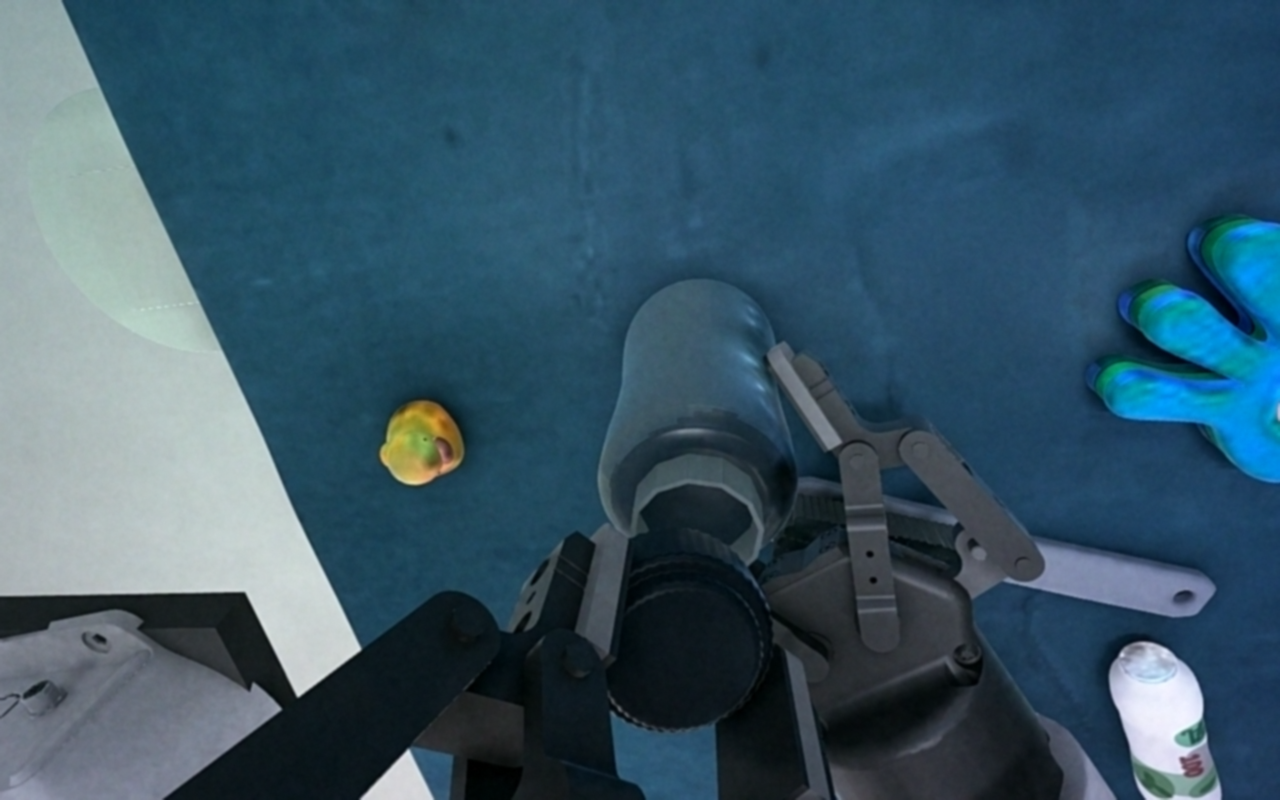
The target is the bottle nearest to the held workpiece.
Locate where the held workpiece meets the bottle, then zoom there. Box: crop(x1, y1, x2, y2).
crop(490, 380, 900, 790)
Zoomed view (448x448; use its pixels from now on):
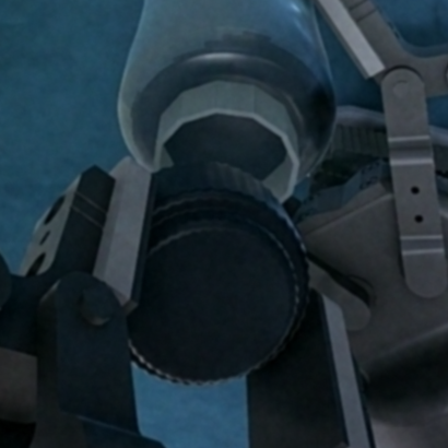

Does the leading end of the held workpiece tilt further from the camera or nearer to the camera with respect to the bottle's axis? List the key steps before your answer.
Leading end at [195, 252]
20 mm back along its center line: [208, 305]
If it were straight, that would be at [189, 331]
The difference has a component of 22.5 px nearer to the camera
At about 3.73 px/mm, that's 22.5 / 3.73 = 6.0 mm
Its back end leans asin(6.0 / 20) = 17° that way, so its leading end points further from the camera
Answer: Further

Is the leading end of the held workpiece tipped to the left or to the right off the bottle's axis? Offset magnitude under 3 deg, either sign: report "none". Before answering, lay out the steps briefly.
Leading end at [195, 252]
20 mm back along its center line: [208, 305]
If it were straight, that would be at [189, 331]
The difference has a component of 17.3 px to the right
At about 5.38 px/mm, that's 17.3 / 5.38 = 3.2 mm
Its back end leans asin(3.2 / 20) = 9° that way, so its leading end points to the left
Answer: Left

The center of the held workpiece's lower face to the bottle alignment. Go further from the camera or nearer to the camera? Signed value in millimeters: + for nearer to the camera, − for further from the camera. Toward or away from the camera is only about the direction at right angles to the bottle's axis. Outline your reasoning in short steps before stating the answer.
Leading end at [195, 252], bottle at [224, 168]
Gap along the axis ≈ 28.6 mm
Pushed straight on, it lands at [202, 166]
Its miss has a component of 0.9 px nearer to the camera
Scale that way ≈ 3.24 px/mm
Offset = 0.9 / 3.24 = 0.3 mm
Answer: -0.3
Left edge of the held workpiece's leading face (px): [96, 253]
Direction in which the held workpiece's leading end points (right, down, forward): [-0.08, -0.18, 0.98]
